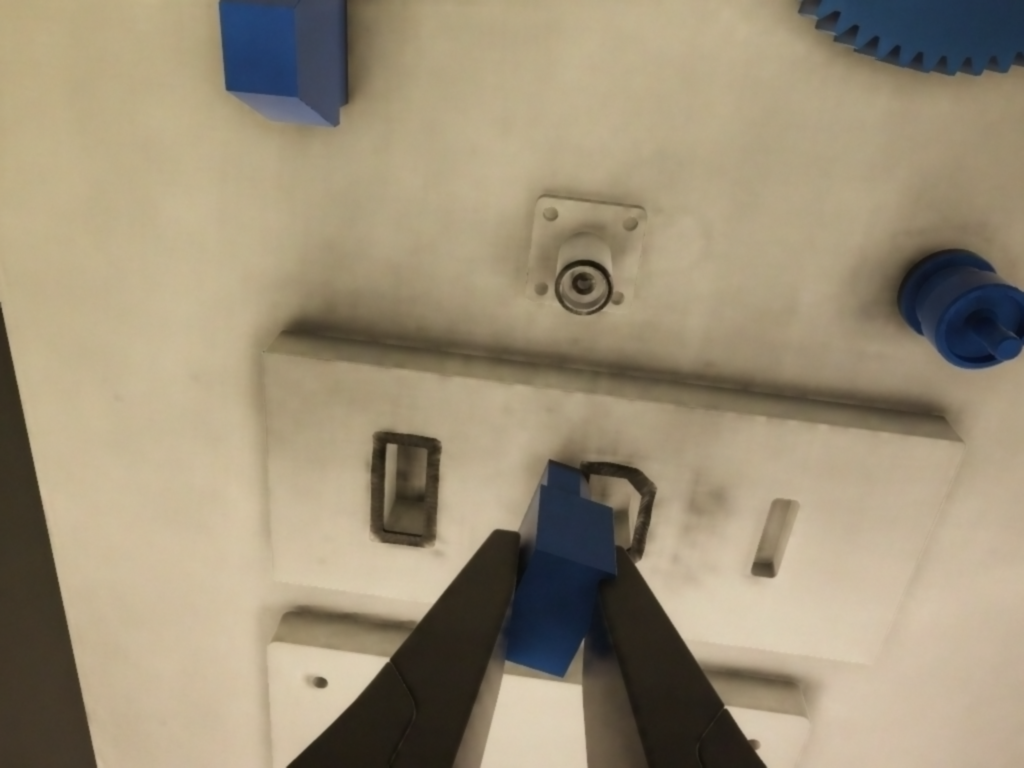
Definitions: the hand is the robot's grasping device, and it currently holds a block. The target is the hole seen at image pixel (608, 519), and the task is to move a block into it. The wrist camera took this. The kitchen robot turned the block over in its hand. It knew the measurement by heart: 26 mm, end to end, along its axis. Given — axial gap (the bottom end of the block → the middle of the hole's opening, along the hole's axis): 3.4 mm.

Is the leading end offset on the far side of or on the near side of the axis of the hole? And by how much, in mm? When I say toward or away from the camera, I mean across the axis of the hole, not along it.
Near side, 5 mm

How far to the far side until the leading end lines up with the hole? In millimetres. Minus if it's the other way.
5

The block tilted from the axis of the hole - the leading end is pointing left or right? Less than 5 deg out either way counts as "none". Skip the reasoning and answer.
none

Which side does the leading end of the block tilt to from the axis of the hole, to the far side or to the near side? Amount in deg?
0 deg

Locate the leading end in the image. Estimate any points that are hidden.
[555, 507]

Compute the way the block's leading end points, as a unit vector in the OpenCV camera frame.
[0.08, -0.45, 0.89]

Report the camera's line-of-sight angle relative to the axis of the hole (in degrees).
36 deg

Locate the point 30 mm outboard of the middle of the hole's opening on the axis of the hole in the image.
[612, 645]

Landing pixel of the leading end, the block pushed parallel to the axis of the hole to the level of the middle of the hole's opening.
[556, 495]
